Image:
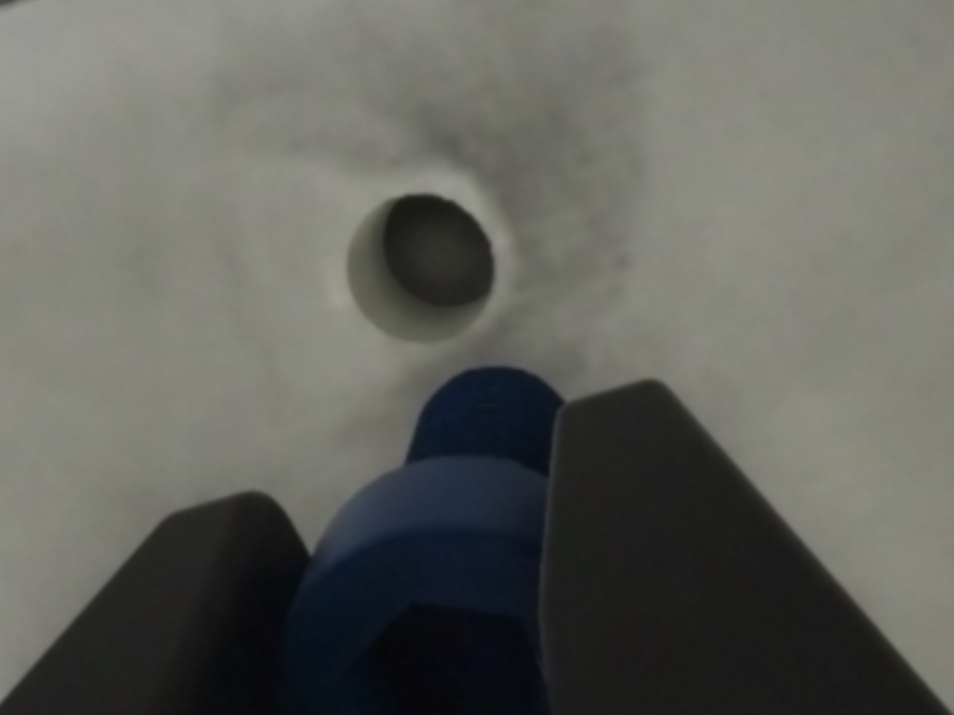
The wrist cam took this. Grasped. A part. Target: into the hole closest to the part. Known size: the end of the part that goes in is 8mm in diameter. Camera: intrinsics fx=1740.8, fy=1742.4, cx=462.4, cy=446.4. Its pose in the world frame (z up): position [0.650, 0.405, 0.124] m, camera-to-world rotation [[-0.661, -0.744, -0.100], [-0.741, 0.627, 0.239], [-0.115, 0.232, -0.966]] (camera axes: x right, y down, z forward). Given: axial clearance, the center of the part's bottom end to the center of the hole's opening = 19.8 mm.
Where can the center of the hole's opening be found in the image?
(420, 268)
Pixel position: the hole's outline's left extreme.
(347, 267)
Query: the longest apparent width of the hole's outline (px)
147 px
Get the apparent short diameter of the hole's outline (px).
142 px
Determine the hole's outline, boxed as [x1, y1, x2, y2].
[348, 195, 493, 340]
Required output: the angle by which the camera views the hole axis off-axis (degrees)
11°
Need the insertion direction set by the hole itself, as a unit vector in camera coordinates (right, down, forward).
[0.11, -0.23, 0.97]
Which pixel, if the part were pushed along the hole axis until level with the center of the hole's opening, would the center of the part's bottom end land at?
(527, 366)
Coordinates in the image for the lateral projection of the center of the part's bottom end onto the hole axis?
(365, 321)
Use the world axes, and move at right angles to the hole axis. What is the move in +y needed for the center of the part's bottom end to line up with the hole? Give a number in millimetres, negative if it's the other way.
1
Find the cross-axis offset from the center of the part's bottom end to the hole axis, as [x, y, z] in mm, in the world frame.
[8.8, 1.0, 0.0]
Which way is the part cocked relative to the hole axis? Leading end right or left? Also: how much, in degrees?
Left, 2°
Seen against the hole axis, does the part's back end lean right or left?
Right
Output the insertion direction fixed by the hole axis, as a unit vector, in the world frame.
[0.00, 0.00, -1.00]
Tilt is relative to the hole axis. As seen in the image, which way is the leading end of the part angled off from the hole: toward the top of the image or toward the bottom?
top
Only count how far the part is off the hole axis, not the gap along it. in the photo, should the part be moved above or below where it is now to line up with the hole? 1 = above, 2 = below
1
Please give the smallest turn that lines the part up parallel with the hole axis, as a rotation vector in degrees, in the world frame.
[2, 5, 0]
